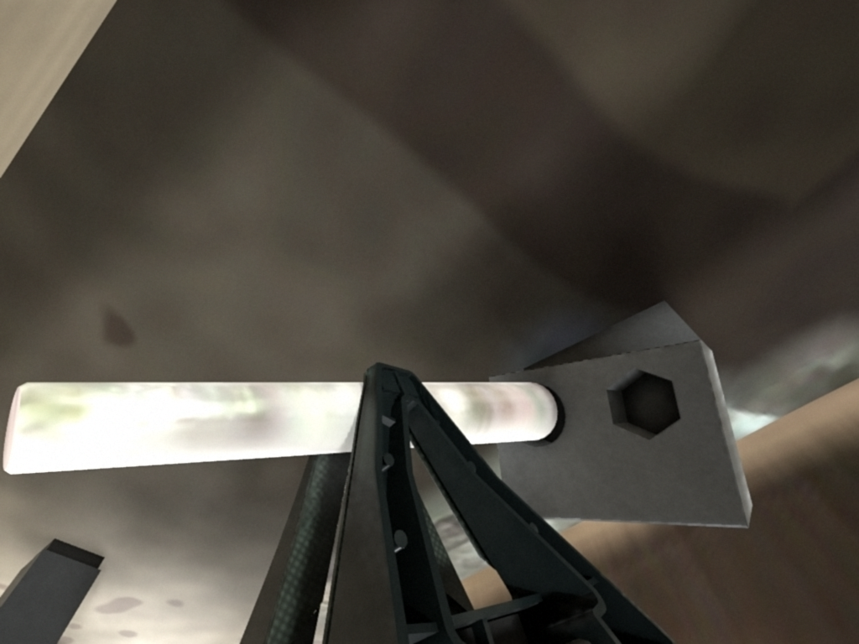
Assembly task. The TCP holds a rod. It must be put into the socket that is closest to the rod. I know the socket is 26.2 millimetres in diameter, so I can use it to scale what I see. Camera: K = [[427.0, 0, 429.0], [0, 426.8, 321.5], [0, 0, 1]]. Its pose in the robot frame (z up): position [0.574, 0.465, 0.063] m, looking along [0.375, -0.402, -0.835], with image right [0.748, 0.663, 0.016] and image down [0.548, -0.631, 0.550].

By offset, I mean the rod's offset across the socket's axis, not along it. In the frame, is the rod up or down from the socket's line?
It's up from the line in the frame.

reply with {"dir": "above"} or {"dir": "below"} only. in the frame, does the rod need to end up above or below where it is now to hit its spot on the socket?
{"dir": "below"}

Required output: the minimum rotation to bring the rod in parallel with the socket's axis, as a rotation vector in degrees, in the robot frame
[-2, 2, -2]

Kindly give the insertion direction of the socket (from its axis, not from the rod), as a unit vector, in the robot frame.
[0.83, 0.00, -0.55]

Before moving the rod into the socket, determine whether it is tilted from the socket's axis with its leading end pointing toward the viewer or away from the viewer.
Toward

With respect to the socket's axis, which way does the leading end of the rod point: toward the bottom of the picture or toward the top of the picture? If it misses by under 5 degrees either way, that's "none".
none

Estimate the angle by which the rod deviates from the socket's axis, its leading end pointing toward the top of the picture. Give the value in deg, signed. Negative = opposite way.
0

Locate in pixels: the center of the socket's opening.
(534, 414)

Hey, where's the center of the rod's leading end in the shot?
(531, 410)

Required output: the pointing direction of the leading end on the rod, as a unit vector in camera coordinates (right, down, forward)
[0.66, 0.14, 0.74]

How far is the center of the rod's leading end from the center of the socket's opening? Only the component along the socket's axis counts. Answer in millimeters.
2.5 mm

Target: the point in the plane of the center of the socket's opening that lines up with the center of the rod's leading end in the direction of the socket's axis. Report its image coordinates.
(534, 410)
